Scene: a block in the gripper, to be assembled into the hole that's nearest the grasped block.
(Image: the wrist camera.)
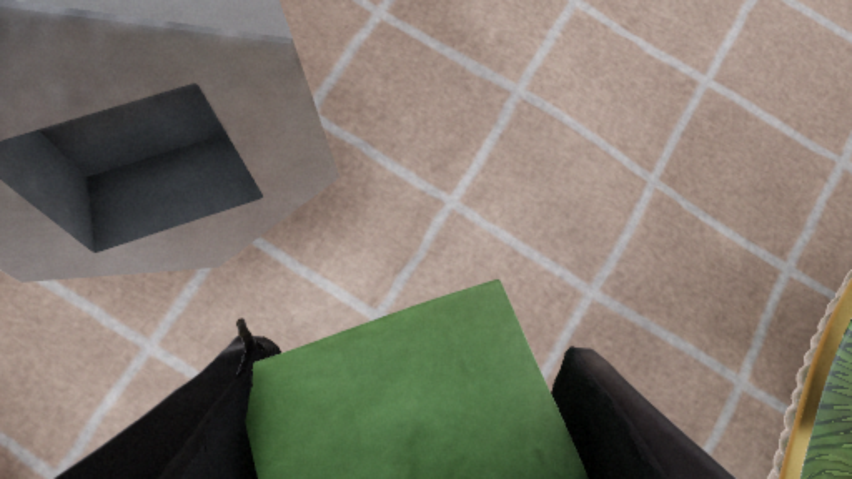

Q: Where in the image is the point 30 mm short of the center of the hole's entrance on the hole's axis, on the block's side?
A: [160, 324]
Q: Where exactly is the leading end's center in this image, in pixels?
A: [376, 351]
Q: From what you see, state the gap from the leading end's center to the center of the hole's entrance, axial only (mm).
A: 48 mm
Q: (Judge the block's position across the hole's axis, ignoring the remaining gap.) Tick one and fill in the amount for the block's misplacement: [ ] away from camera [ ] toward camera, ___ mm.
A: Toward camera, 10 mm
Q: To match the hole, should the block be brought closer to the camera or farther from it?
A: Farther
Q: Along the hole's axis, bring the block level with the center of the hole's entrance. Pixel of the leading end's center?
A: [299, 115]
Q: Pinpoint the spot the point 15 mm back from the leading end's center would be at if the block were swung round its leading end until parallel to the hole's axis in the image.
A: [409, 450]
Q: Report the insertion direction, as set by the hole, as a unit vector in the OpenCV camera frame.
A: [-0.34, -0.83, 0.45]
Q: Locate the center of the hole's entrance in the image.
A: [138, 178]
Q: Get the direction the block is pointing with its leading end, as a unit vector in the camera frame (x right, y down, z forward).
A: [-0.34, -0.85, 0.40]
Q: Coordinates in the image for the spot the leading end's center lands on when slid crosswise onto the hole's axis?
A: [176, 431]
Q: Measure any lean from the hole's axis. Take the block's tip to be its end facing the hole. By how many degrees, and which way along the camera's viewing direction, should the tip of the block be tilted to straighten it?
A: 3° away from the camera
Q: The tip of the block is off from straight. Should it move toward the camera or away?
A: away
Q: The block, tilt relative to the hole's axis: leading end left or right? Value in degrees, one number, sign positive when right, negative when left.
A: -1
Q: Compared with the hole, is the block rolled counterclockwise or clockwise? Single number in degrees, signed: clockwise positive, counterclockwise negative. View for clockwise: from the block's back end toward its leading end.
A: 3
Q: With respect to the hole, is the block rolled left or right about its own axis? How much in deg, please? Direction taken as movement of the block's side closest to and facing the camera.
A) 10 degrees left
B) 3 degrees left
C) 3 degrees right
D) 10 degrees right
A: C
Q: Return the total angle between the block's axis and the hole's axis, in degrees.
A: 3 degrees
